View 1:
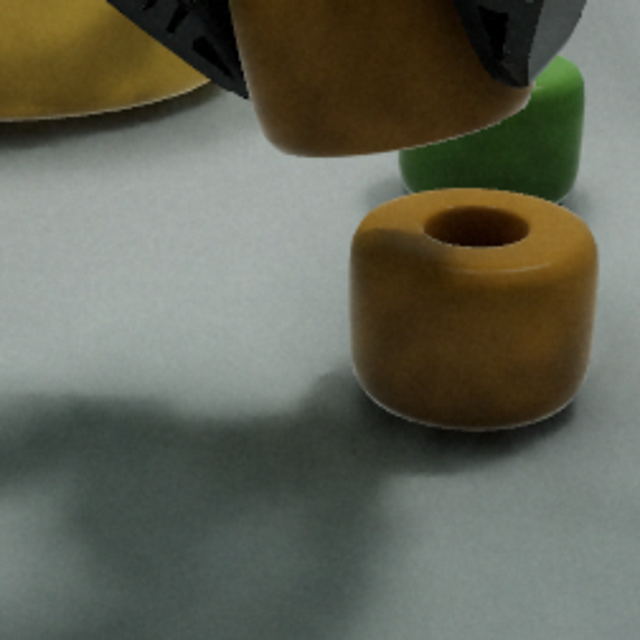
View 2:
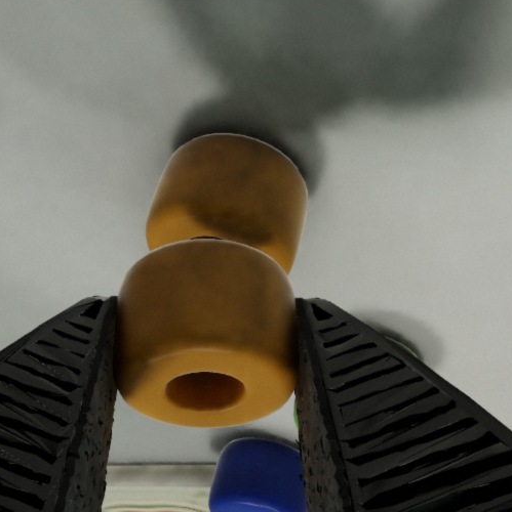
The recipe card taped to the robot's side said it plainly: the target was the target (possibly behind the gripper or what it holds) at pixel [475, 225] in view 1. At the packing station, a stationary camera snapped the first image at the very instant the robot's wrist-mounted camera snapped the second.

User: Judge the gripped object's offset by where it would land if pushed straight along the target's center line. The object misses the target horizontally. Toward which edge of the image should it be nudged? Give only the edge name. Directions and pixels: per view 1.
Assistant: right
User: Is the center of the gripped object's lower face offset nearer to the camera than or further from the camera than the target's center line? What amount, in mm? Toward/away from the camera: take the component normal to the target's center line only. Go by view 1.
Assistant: 9.2 mm nearer
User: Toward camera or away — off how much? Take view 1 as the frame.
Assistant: 9.2 mm toward the camera.
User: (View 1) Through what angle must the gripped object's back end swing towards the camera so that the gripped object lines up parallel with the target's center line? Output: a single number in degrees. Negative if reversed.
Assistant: 7.3
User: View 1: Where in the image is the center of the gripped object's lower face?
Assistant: (401, 127)
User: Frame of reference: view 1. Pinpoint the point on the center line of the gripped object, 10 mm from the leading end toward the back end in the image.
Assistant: (382, 22)
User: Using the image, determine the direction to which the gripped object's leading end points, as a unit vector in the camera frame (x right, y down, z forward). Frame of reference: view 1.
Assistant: [0.17, 0.89, 0.43]
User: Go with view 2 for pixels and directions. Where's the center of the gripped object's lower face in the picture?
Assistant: (206, 283)
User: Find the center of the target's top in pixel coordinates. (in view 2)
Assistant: (215, 257)
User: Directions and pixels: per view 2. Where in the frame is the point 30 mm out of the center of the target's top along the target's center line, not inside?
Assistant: (170, 407)
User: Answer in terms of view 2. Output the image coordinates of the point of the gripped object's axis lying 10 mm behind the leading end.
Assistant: (206, 338)
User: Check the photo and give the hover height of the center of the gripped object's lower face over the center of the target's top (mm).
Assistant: 13.6
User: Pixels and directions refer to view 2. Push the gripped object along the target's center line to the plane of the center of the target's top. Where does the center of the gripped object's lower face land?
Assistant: (226, 218)
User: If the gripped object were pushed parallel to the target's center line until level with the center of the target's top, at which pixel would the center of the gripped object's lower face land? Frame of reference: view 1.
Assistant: (400, 256)
